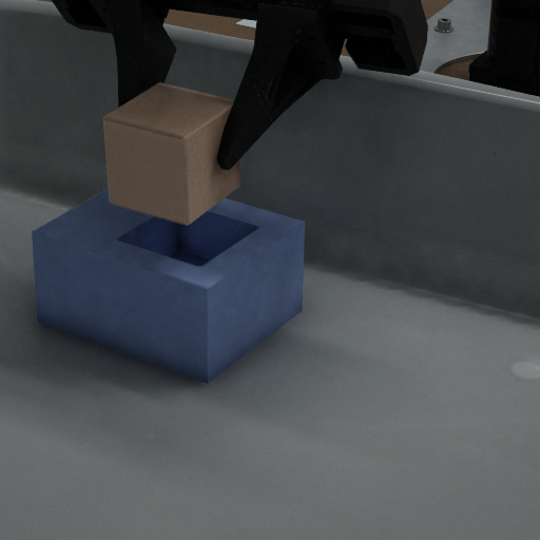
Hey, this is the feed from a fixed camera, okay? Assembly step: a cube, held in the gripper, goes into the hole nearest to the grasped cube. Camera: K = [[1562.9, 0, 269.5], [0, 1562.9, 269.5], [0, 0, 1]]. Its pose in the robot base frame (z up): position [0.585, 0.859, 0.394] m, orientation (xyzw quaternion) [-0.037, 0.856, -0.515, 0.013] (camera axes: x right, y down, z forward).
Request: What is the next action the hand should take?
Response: Tilt the cube's upper end 2° further from the camera, pivoting on its lower end. Turn it 2° clockwise, as seen from its upper end. Shift the cube 6 mm to the right and 12 mm further from the camera. Then slide it straight in.
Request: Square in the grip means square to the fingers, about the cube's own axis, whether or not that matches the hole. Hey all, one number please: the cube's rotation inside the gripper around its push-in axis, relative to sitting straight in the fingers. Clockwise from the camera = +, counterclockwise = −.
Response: 10°
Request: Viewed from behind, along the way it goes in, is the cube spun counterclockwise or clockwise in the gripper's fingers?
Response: clockwise
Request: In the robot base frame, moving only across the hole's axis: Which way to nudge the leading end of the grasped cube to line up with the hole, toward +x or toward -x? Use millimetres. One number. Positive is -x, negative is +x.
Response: 4
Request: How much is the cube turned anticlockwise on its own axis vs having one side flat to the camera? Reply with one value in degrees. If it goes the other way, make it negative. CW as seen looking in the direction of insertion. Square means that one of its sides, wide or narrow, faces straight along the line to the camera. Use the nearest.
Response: -35
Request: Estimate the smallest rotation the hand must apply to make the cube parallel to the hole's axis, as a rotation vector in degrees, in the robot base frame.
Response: [2, -2, 0]
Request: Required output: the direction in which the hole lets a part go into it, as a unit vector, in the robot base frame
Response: [0.00, 0.00, -1.00]
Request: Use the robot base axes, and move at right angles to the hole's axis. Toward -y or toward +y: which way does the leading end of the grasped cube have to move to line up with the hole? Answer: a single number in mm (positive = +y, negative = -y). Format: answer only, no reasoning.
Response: -13
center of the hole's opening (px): (188, 233)
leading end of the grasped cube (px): (175, 195)
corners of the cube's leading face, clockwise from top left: (108, 204), (163, 166), (241, 187), (188, 227)
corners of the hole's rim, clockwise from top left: (115, 239), (177, 201), (260, 226), (200, 267)
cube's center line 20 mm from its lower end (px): (173, 157)
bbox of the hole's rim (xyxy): [115, 201, 260, 267]
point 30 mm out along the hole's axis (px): (188, 176)
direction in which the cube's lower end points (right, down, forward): [0.01, 0.86, 0.50]
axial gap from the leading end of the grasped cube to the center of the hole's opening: 26 mm
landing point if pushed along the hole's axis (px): (176, 244)
